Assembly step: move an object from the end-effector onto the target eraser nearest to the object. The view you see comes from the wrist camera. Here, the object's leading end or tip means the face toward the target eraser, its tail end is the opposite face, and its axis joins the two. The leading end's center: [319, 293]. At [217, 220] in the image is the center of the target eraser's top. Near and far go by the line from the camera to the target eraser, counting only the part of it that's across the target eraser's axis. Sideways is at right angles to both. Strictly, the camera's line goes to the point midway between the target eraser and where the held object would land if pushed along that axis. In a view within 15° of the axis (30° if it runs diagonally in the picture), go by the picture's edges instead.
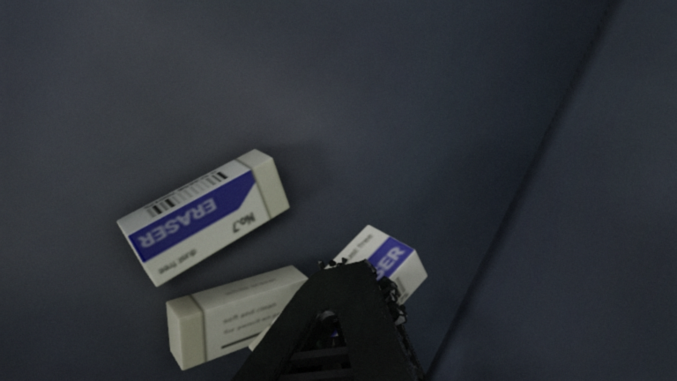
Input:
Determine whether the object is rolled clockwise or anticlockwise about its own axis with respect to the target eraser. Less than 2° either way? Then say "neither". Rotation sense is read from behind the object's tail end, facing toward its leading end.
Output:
Anticlockwise
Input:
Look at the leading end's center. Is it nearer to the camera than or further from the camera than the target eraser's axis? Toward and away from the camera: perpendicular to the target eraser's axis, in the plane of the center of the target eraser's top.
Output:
Further
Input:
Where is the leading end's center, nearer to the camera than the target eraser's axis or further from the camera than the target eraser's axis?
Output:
Further
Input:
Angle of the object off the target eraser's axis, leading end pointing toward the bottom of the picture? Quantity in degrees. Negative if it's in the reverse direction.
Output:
1
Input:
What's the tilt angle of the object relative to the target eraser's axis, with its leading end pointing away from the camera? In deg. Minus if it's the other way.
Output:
-1
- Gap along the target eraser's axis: 26 mm
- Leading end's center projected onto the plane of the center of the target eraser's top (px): [270, 252]
